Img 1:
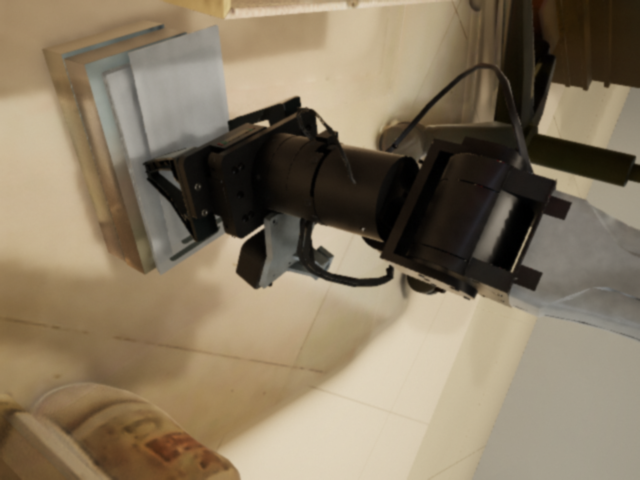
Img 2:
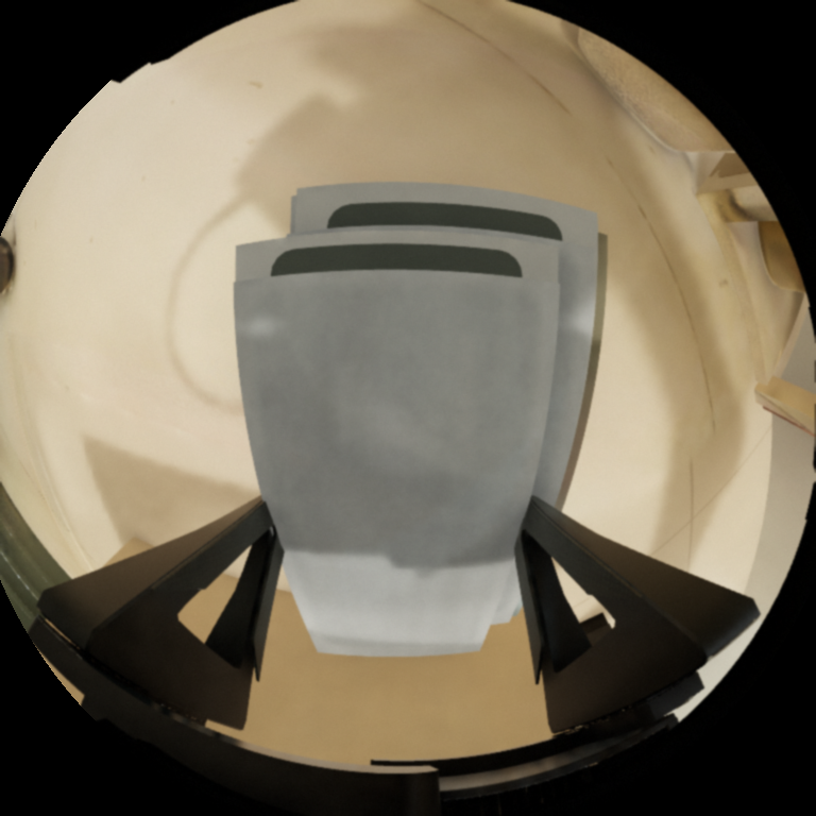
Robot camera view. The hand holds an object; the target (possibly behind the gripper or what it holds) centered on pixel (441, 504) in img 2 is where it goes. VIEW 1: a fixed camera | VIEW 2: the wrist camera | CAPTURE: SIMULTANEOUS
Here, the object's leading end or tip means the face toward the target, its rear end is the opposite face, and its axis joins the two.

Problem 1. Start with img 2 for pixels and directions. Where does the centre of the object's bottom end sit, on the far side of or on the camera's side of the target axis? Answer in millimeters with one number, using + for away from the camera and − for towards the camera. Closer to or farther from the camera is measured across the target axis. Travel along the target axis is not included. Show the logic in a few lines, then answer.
Img 2: leading end at (396, 538), target at (441, 504)
Img 1: leading end at (193, 146), target at (178, 162)
Let g be the gap along the axis, d the offset away from img 2's camera, and s the offset to the right in img 2
s ≈ -15.1 mm
In img 2 it looks 8.7 mm out along the axis: 0.63 g + 0.77 d + 0.09 s = 8.7
In img 1 it looks 6.3 mm out along the axis: 0.68 g - 0.52 d - 0.52 s = 6.3
Solving: g = 4.7 mm, d = 9.2 mm
Answer: 9.2
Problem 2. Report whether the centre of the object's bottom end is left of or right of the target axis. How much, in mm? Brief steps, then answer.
Leading end at (396, 538), target at (441, 504)
Gap along the axis ≈ 4.8 mm
Pushed straight on, it lands at (396, 528)
Its miss has a component of 46.6 px left
Scale that way ≈ 3.08 px/mm
Offset = 46.6 / 3.08 = 15.1 mm
Answer: 15.1 mm left
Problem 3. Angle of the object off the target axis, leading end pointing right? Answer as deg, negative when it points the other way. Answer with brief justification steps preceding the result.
Leading end at (396, 538)
10 mm back along its center line: (397, 560)
If it were straight, that would be at (396, 561)
The difference has a component of 0.5 px right
At about 3.37 px/mm, that's 0.5 / 3.37 = 0.1 mm
Its rear end leans asin(0.1 / 10) = 1° that way, so its leading end points left
Answer: -1
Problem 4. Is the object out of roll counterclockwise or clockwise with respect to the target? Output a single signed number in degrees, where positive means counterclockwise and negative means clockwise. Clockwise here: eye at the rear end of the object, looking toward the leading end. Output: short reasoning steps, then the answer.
Across its leading end, its midline runs from (274, 532) to (519, 531)
Matched to the target, that would run from (274, 533) to (519, 530)
So it's rolled about 1° clockwise
Answer: -1
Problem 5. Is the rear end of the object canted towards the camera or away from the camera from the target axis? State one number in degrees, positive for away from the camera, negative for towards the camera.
-2
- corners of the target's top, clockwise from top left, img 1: (106, 75), (198, 42), (230, 225), (161, 270)
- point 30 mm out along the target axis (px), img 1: (203, 172)
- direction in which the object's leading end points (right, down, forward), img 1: [-0.79, -0.36, 0.50]
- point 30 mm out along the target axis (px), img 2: (455, 578)
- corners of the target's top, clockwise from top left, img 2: (284, 209), (596, 226), (509, 623), (344, 631)
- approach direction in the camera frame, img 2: [-0.02, -0.35, 0.94]
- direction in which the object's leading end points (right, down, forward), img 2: [-0.03, -0.32, 0.95]
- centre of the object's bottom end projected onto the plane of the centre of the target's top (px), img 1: (189, 144)
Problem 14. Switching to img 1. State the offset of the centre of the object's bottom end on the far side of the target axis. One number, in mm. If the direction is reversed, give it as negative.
4.7
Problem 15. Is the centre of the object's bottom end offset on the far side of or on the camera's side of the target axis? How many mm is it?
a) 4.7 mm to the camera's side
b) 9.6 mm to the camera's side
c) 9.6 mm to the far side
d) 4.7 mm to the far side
d
